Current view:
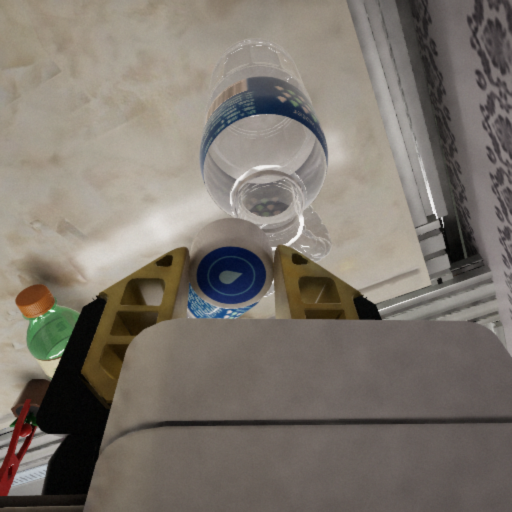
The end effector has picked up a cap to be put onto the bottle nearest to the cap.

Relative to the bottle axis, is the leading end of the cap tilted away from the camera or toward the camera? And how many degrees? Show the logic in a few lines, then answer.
Leading end at (231, 254)
10 mm back along its center line: (231, 268)
If it were straight, that would be at (231, 271)
The difference has a component of 3.3 px toward the camera
At about 2.06 px/mm, that's 3.3 / 2.06 = 1.6 mm
Its tail end leans asin(1.6 / 10) = 9° that way, so its leading end points away from the camera
=> away, 9°
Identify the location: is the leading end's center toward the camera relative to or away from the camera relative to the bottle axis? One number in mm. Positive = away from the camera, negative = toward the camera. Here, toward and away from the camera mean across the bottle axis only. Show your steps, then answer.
Leading end at (231, 254), bottle at (271, 225)
Gap along the axis ≈ 11.7 mm
Pushed straight on, it lands at (231, 235)
Its miss has a component of 7.9 px away from the camera
Scale that way ≈ 2.01 px/mm
Offset = 7.9 / 2.01 = 3.9 mm
=> 3.9
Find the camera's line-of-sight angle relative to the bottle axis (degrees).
36°
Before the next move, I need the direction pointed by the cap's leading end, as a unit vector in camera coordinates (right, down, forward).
[-0.05, -0.52, 0.86]
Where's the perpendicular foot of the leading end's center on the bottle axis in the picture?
(273, 243)
